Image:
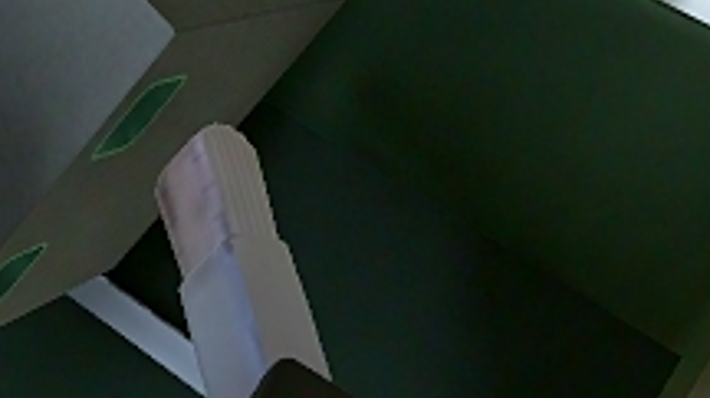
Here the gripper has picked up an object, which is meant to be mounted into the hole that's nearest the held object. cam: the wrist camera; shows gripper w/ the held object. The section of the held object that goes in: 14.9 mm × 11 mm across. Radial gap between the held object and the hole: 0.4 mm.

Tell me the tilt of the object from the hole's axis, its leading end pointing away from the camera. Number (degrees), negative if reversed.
+23

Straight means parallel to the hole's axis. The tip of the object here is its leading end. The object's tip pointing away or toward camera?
away

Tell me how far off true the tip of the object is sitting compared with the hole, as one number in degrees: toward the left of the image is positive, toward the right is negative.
-22°

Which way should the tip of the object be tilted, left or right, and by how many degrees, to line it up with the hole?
Left, 22 degrees

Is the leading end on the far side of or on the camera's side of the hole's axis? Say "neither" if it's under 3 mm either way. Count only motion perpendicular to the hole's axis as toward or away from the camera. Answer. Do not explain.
neither
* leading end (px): (198, 149)
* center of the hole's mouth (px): (139, 116)
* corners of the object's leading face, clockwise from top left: (200, 118), (246, 126), (197, 179), (151, 172)
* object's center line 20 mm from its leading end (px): (232, 265)
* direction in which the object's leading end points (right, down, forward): [-0.24, -0.71, 0.66]
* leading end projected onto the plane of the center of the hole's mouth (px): (156, 102)
